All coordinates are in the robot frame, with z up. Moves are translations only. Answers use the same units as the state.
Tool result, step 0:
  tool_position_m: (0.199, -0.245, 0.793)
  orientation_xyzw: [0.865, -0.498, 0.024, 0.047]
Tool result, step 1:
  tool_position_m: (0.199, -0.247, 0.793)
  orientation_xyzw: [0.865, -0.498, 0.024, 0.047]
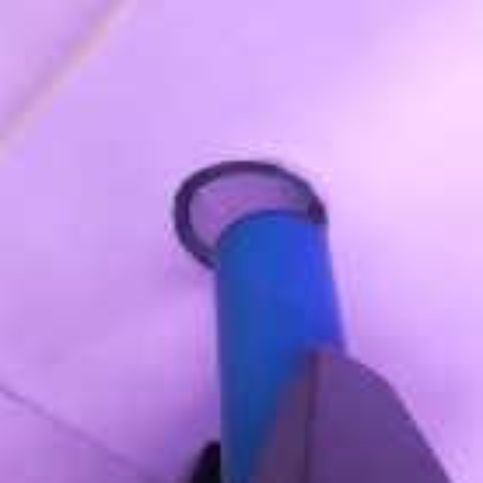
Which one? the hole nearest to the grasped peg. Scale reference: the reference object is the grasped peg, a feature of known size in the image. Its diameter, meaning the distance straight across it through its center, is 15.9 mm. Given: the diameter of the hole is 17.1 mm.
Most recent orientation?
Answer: [0.865, -0.498, 0.024, 0.047]
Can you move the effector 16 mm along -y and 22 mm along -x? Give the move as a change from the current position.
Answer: (-0.022, -0.016, 0.000)
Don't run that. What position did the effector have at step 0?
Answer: (0.199, -0.245, 0.793)
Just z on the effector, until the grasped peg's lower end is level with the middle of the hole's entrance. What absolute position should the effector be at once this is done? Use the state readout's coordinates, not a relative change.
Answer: (0.199, -0.247, 0.788)
